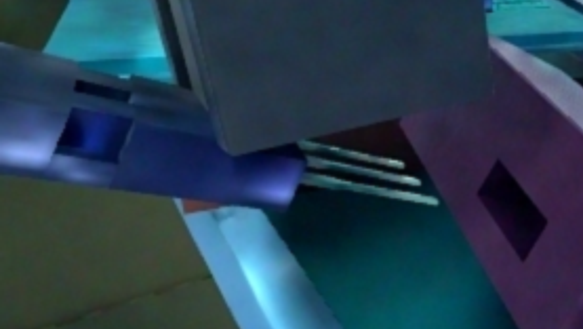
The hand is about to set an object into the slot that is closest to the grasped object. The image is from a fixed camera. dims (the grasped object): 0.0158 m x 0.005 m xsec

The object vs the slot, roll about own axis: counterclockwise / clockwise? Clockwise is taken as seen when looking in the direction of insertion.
Counterclockwise
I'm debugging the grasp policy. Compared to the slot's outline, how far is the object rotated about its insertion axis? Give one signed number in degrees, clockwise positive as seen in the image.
-7°
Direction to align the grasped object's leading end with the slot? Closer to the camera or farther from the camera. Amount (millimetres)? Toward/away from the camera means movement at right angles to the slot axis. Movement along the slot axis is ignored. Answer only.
Farther, 0.2 mm
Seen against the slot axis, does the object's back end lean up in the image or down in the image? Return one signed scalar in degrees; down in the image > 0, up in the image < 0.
4
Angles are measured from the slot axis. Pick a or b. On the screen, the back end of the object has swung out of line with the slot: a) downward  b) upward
a
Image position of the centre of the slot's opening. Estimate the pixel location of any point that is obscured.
(509, 206)
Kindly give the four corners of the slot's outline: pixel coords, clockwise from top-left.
(498, 158), (548, 221), (523, 263), (476, 193)
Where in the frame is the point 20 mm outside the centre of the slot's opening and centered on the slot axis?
(358, 163)
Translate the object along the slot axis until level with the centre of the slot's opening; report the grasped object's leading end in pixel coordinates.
(510, 208)
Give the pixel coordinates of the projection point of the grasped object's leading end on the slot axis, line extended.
(418, 180)
